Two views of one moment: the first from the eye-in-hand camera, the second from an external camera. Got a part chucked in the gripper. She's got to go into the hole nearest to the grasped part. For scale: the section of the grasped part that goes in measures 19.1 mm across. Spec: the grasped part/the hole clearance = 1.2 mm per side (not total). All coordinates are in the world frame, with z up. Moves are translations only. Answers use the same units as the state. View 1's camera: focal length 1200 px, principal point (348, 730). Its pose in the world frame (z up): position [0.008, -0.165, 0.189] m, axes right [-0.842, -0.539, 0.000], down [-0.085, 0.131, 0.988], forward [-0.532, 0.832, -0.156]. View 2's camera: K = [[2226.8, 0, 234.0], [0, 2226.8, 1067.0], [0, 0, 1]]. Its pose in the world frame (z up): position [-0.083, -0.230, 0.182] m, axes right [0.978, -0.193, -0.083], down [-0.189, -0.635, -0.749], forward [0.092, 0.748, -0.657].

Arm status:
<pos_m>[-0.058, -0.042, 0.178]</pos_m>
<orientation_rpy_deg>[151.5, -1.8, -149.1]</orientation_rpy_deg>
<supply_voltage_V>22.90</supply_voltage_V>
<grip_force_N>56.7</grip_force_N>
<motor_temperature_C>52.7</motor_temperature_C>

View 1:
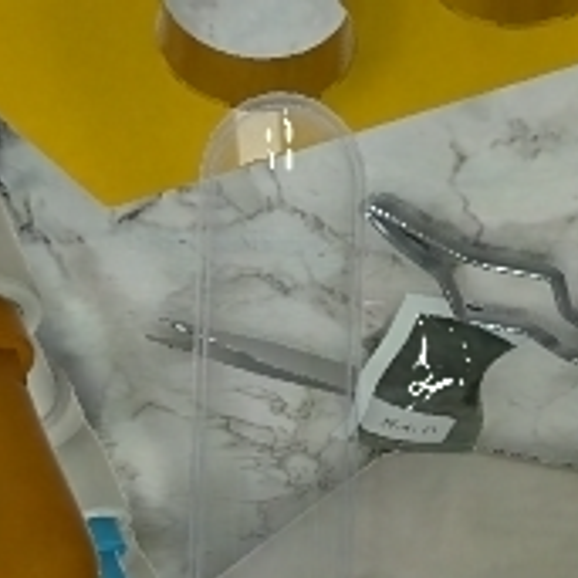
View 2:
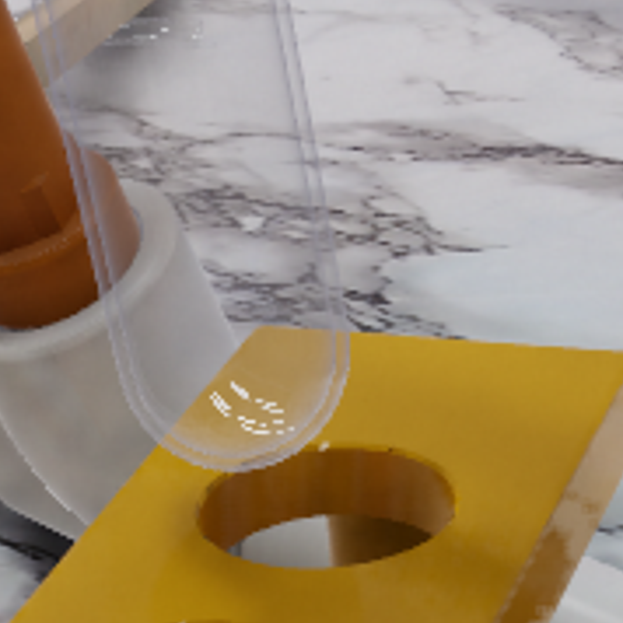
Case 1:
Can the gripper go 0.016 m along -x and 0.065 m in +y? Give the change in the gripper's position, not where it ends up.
[-0.016, 0.065, 0.000]
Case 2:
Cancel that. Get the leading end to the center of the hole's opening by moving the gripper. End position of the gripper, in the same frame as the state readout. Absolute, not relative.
[-0.053, -0.044, 0.175]
